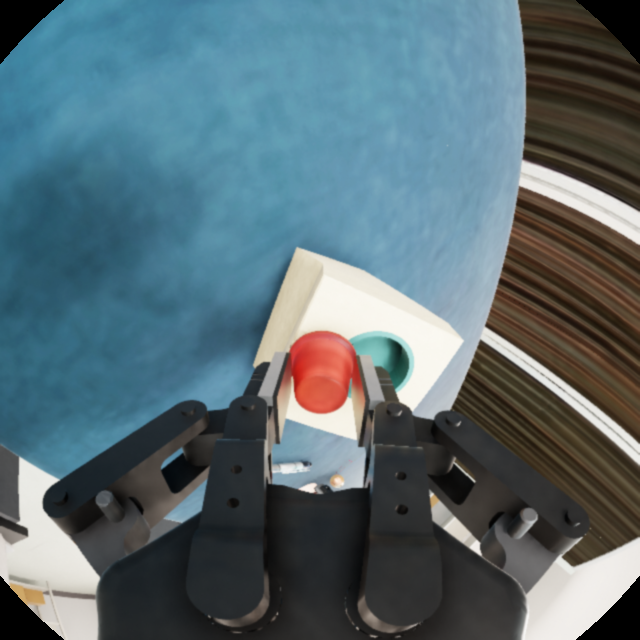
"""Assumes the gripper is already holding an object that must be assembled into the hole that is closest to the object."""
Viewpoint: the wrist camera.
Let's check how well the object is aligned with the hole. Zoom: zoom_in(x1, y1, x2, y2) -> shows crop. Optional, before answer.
zoom_in(160, 220, 490, 550)
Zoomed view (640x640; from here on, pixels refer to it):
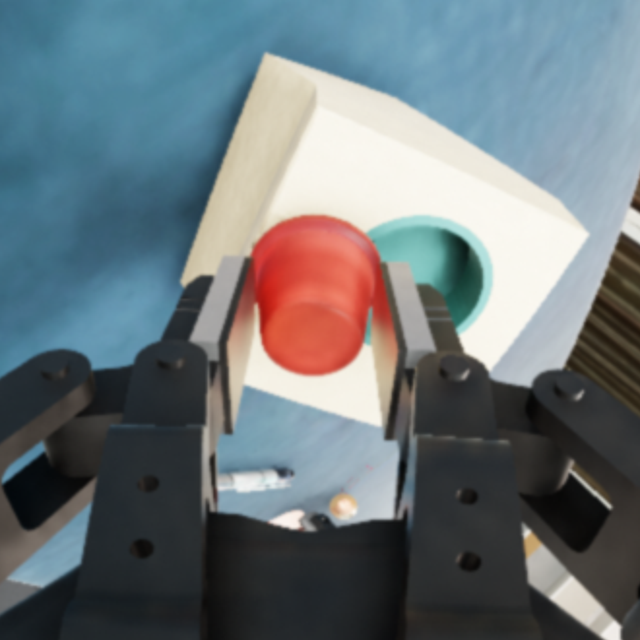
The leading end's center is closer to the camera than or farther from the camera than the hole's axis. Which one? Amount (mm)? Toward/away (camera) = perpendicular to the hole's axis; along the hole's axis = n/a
10.4 mm closer
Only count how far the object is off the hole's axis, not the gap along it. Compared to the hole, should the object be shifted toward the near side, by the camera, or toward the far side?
Toward the far side, 10.4 mm.
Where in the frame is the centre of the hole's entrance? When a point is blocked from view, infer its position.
(414, 289)
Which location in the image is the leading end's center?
(315, 274)
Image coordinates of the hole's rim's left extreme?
(342, 300)
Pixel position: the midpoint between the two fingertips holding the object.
(313, 309)
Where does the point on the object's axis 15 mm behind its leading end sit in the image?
(313, 310)
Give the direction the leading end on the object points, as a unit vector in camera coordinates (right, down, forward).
[0.03, -0.42, 0.91]
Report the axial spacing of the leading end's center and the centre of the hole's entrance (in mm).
1.8
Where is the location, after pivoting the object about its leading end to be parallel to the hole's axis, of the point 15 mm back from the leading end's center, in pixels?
(314, 309)
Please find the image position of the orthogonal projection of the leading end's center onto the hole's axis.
(415, 293)
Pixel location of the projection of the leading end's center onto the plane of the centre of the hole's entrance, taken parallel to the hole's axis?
(315, 270)
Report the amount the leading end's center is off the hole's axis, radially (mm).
26.5
